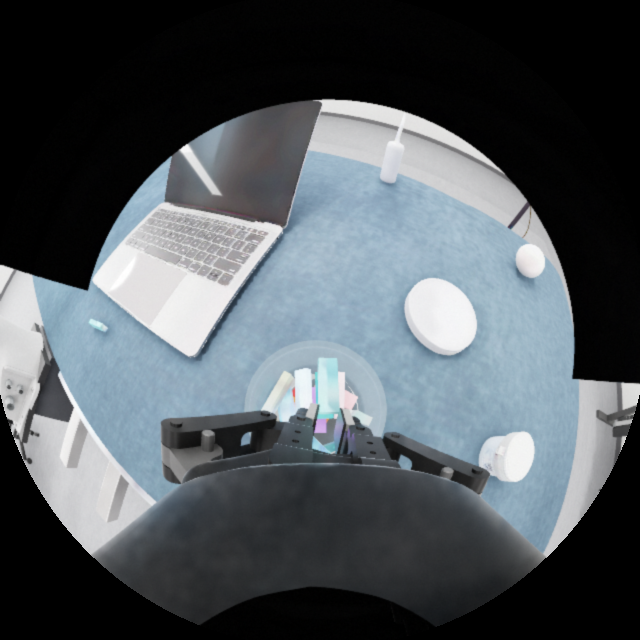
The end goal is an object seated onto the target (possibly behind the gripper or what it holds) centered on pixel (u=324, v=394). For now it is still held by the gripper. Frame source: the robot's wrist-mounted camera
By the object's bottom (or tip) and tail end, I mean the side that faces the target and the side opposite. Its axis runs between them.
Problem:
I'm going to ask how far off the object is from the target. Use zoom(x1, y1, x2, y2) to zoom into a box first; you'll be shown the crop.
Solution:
zoom(270, 340, 370, 440)
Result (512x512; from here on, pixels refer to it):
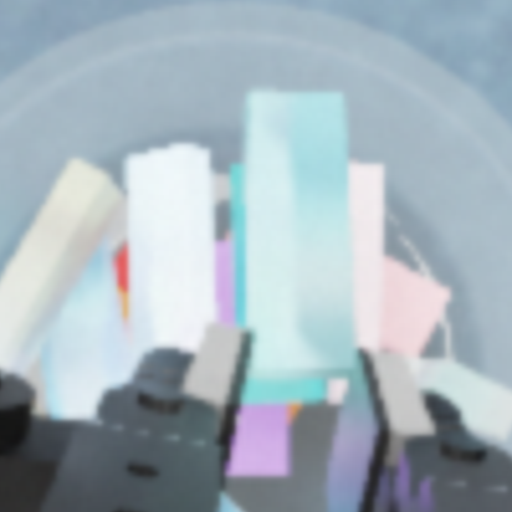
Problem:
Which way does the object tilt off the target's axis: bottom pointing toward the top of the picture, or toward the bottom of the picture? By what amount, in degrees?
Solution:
Unclear from this view: somewhere between 6° up and 22° down. I'd look again from closer, or from another side.
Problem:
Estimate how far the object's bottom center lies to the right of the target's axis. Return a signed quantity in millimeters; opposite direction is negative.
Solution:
+1.0
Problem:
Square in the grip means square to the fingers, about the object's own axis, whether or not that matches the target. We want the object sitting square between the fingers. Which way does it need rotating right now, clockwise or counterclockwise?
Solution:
It needs rotating clockwise, by 11°.
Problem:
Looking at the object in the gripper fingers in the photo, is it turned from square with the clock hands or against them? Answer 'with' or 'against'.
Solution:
against
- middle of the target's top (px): (276, 280)
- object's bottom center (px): (294, 240)
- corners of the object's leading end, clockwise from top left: (243, 109), (336, 110), (349, 379), (247, 380)
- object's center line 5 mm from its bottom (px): (299, 230)
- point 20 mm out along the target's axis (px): (284, 263)
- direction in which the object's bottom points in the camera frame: [-0.10, 0.55, 0.83]
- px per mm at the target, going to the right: 5.9
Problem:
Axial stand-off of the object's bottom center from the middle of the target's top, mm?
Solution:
Hard to tell from nearly end-on: roughly 19 to 40 mm. A side view would help.
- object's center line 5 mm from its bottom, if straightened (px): (297, 234)
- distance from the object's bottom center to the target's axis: 2.3 mm
